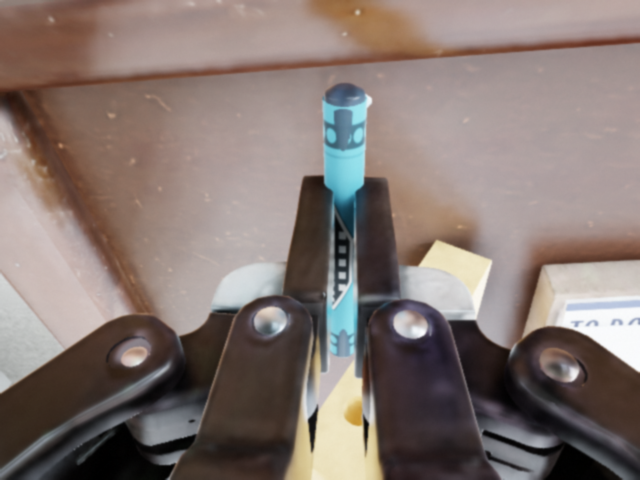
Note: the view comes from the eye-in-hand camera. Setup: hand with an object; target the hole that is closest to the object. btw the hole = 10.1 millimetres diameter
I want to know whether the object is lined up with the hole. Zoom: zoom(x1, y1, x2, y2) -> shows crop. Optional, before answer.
zoom(240, 280, 430, 470)
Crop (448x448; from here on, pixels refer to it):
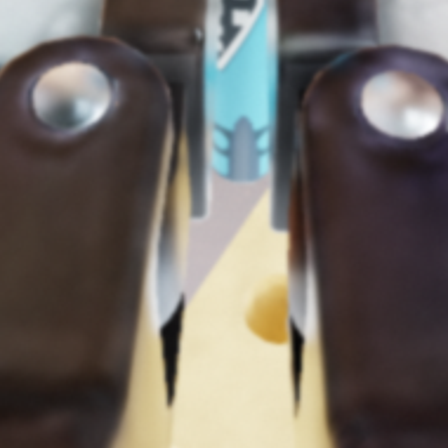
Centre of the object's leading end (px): x=242, y=165
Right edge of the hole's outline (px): x=316, y=308
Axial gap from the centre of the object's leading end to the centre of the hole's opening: 29.3 mm
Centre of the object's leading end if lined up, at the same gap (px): x=279, y=189
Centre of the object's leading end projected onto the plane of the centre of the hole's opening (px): x=247, y=285
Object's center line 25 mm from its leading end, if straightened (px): x=236, y=30
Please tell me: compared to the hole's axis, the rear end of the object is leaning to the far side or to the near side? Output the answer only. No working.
Far side
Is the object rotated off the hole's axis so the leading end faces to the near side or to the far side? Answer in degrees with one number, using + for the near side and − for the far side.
4
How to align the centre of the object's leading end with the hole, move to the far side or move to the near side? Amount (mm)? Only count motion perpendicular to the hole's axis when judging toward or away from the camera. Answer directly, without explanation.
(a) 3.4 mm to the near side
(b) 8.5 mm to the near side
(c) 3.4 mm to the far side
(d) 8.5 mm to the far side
a
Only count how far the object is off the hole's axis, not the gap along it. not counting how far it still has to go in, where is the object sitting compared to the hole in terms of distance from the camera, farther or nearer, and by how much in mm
farther, 3.4 mm
